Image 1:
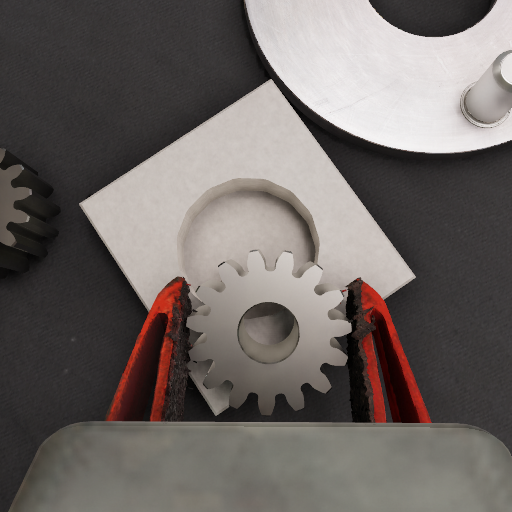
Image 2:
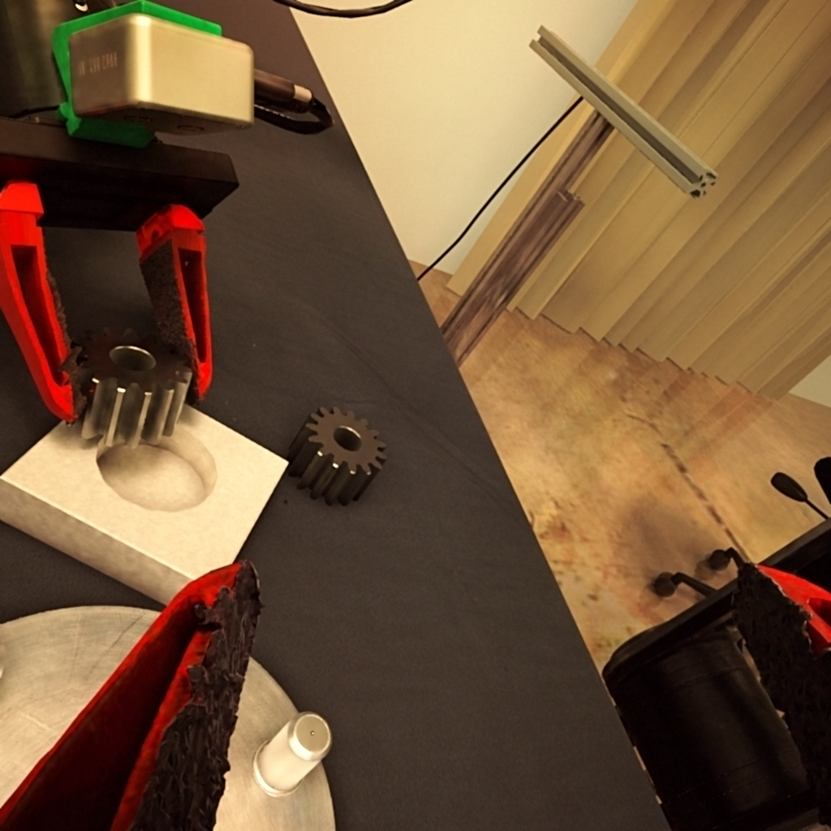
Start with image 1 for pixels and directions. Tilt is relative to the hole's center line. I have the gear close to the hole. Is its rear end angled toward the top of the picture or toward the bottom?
Bottom

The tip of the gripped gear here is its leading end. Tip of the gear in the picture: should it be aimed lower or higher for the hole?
lower

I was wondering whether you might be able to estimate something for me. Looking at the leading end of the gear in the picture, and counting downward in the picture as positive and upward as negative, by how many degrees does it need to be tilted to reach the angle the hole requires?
+9.6°

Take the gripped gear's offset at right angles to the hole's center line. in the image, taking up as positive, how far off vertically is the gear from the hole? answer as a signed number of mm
-22.8 mm

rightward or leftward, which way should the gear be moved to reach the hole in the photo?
leftward
